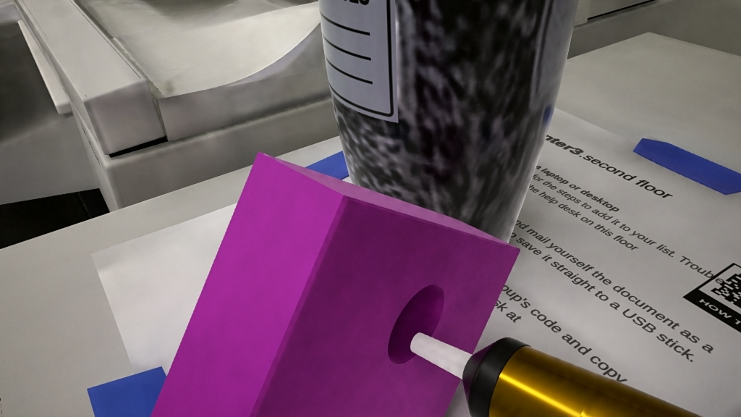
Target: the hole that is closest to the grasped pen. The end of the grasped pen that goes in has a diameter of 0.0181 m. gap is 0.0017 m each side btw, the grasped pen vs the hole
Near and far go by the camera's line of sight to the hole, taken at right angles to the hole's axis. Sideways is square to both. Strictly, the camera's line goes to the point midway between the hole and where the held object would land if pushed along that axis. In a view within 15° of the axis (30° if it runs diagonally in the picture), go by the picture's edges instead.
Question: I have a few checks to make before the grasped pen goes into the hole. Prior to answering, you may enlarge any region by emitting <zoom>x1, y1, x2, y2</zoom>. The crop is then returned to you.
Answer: <zoom>290, 97, 610, 417</zoom>
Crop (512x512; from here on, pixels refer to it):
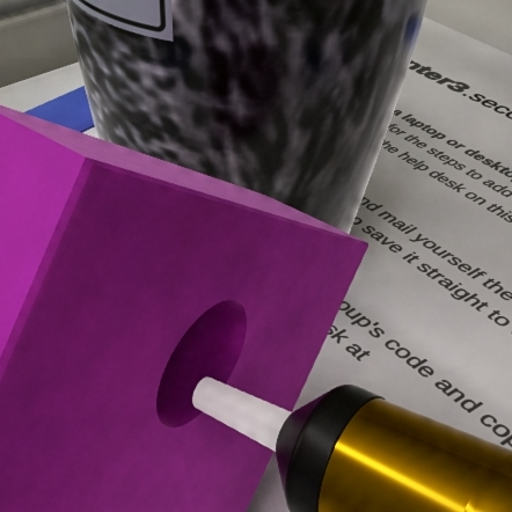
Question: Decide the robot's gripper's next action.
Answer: Tilt the grasped pen's tail end 6° down in the image and 7° farther from the camera, pivoting on its leading end. Move the grasped pen 3.6 mm up in the image and 1.9 mm farther from the camera. Then slide it straight in.
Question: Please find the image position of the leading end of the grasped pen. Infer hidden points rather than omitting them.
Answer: [202, 392]
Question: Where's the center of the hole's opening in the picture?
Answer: [203, 364]
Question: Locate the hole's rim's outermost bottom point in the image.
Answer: [166, 426]
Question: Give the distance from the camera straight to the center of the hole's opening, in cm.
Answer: 13.5 cm
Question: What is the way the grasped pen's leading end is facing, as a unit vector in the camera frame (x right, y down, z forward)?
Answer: [-0.73, -0.23, 0.64]
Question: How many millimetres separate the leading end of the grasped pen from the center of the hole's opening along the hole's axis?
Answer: 3.1 mm
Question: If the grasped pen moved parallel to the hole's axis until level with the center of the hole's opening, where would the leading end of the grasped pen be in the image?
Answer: [186, 381]
